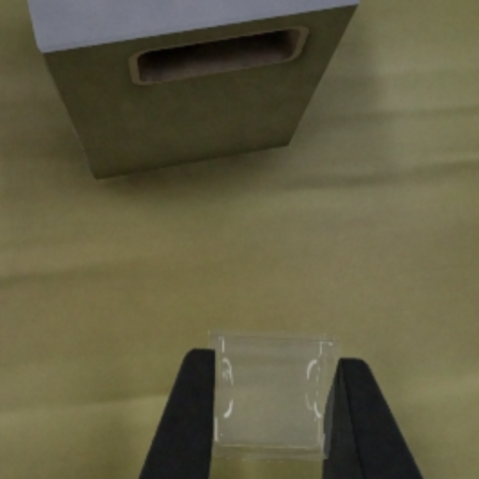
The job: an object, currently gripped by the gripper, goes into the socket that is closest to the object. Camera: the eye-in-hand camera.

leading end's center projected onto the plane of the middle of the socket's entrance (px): x=215, y=59
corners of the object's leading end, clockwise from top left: x=208, y=327, x=335, y=333, x=343, y=341, x=208, y=335
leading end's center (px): x=274, y=334

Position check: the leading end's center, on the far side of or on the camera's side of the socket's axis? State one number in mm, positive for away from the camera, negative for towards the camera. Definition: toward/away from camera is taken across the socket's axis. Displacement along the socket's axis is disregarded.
1
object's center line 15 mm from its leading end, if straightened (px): x=299, y=449

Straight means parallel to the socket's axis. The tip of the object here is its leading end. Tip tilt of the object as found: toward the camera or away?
As found, the tip is tilted 8.5° toward the camera.
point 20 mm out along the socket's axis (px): x=251, y=211
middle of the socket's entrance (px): x=218, y=56
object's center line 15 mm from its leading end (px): x=268, y=448

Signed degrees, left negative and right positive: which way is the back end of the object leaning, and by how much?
-15.1°

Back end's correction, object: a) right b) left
a

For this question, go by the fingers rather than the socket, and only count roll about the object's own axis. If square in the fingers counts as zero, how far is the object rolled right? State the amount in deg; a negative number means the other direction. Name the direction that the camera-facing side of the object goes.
-0.2
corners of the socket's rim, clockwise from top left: x=136, y=53, x=303, y=26, x=291, y=59, x=140, y=84
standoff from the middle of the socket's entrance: 36 mm
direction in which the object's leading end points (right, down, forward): [0.06, -0.99, -0.14]
